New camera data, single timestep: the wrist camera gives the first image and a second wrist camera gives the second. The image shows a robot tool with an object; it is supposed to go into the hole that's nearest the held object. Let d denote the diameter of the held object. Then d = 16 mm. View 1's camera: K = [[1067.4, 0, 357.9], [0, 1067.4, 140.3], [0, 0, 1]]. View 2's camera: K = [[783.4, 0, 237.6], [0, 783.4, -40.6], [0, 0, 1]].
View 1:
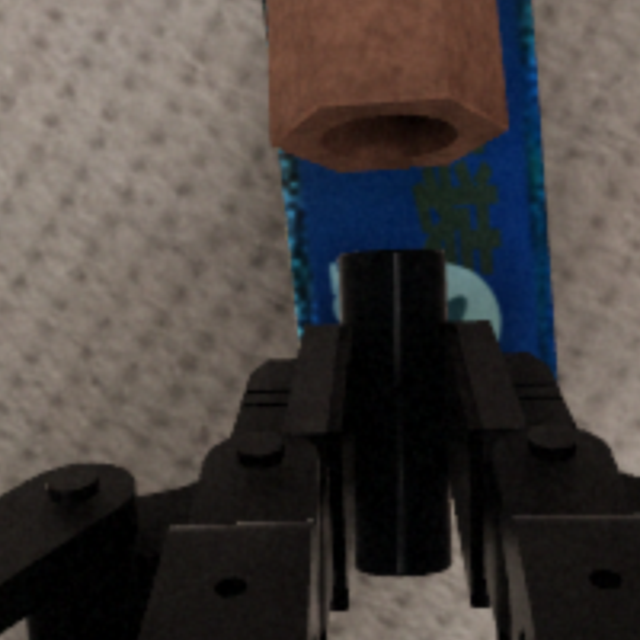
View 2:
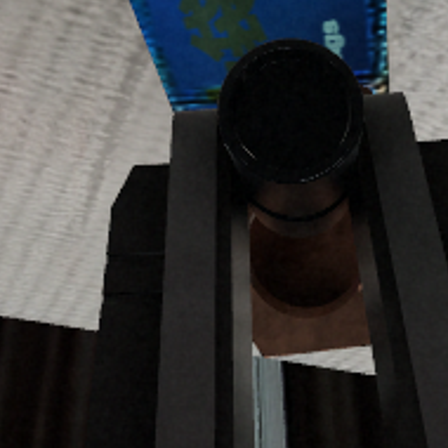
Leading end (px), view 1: (391, 253)
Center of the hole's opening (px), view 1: (389, 138)
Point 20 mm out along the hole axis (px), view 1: (397, 276)
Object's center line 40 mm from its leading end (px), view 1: (402, 536)
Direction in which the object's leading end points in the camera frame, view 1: [-0.03, -0.98, 0.18]
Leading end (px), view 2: (298, 180)
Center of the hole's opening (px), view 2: (304, 250)
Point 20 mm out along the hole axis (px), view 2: (302, 264)
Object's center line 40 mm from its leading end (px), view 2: (291, 116)
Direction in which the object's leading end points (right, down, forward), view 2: [0.09, 0.41, 0.91]
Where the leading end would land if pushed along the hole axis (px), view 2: (300, 179)
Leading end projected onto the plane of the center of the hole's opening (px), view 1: (386, 162)
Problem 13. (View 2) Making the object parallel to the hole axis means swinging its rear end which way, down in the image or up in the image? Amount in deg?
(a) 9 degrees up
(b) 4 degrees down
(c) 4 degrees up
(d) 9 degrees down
d
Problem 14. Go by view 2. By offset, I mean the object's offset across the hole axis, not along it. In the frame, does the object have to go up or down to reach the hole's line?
It has to go down in the frame.
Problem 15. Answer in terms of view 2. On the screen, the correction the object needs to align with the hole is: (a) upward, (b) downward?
(b) downward
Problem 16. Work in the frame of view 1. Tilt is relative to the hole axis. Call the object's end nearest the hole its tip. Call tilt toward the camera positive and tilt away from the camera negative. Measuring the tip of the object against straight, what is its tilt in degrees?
+9°
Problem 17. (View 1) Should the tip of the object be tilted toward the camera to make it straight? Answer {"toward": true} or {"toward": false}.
{"toward": false}
